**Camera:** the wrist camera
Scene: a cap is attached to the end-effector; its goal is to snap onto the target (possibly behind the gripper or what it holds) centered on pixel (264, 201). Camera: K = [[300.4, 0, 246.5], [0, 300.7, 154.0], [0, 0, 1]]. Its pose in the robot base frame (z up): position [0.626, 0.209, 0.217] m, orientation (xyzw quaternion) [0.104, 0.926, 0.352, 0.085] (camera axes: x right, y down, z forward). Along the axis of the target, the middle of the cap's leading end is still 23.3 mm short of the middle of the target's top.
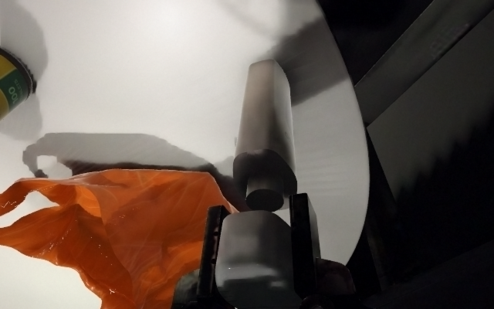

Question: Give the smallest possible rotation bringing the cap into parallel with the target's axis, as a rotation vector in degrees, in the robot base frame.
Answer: [1, -1, 0]

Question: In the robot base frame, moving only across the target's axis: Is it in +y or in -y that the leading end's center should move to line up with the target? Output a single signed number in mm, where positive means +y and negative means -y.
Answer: 1.5

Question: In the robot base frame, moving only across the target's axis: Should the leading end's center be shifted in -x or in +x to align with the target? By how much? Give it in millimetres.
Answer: 0.5 mm +x
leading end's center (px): (262, 243)
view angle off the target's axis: 51 degrees

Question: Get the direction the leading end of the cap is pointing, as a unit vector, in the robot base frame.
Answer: [-0.01, -0.01, -1.00]
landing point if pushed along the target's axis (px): (265, 199)
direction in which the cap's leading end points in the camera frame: [0.09, -0.68, 0.73]

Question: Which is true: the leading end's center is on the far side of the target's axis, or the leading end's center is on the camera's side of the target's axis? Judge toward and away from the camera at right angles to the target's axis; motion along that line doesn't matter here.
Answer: camera's side
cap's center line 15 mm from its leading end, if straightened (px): (261, 279)
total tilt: 1 degree
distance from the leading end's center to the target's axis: 1.6 mm
